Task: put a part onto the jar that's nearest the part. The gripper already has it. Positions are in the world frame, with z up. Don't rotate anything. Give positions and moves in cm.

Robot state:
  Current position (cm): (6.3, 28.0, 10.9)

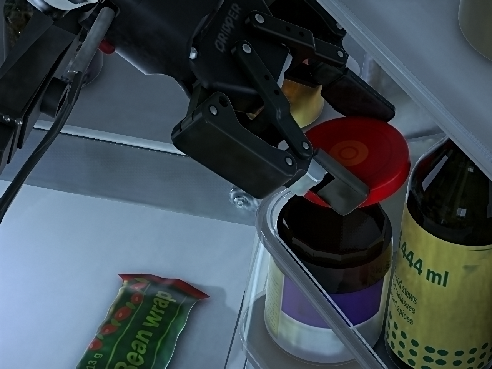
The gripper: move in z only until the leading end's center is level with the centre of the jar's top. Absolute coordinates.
(6.3, 28.0, 7.0)
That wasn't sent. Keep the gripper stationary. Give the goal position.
(6.3, 28.0, 10.9)
